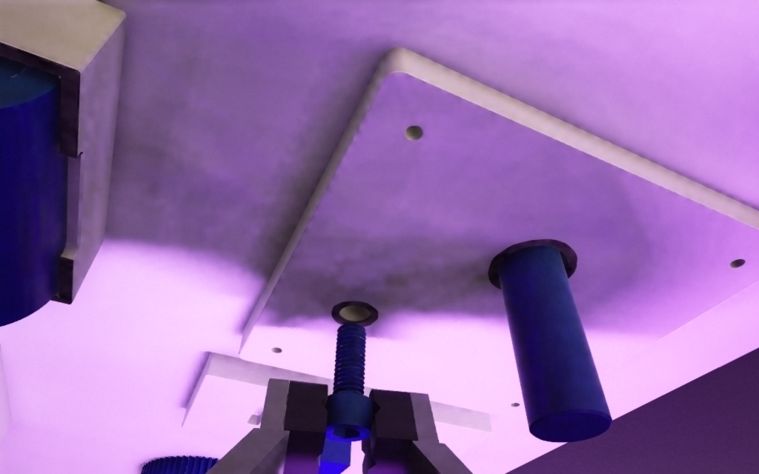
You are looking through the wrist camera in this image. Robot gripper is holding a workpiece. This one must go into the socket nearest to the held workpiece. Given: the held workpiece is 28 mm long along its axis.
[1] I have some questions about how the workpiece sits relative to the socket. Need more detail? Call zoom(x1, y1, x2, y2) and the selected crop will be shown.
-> zoom(250, 274, 450, 474)
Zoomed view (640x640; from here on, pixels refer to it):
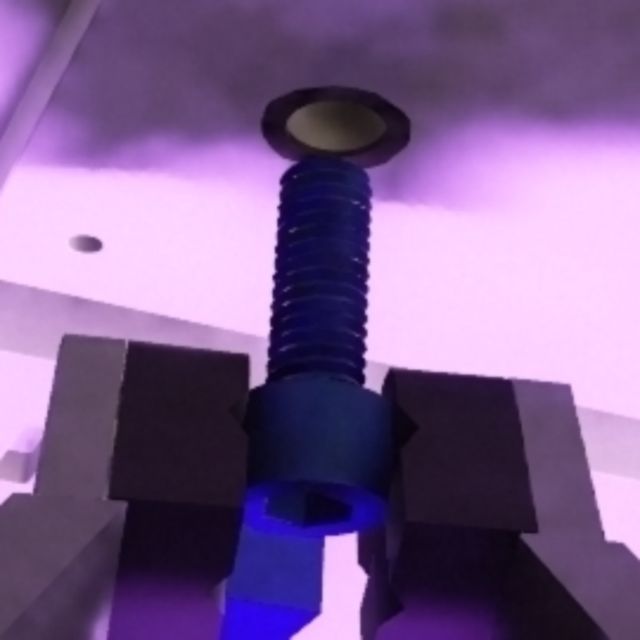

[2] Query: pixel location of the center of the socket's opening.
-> (336, 129)

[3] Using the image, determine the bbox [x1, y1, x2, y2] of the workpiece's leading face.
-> [280, 157, 372, 204]

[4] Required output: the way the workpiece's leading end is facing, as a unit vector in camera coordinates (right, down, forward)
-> [0.01, -0.76, 0.65]

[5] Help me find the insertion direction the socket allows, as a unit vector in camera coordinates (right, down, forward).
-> [0.01, -0.74, 0.68]

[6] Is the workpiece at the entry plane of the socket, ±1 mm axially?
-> no

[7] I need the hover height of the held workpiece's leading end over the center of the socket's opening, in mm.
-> 4.3 mm

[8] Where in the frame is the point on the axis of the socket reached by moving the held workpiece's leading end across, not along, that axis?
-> (334, 172)

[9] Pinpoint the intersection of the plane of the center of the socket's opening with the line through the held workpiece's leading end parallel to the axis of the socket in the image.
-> (328, 139)

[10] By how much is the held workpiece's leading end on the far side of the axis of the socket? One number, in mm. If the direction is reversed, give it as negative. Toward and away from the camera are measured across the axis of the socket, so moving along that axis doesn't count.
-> 1.5

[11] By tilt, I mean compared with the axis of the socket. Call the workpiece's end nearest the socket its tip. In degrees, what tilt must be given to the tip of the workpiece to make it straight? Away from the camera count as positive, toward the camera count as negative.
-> +2°

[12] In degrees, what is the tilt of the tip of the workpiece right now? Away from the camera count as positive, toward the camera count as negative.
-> -2°
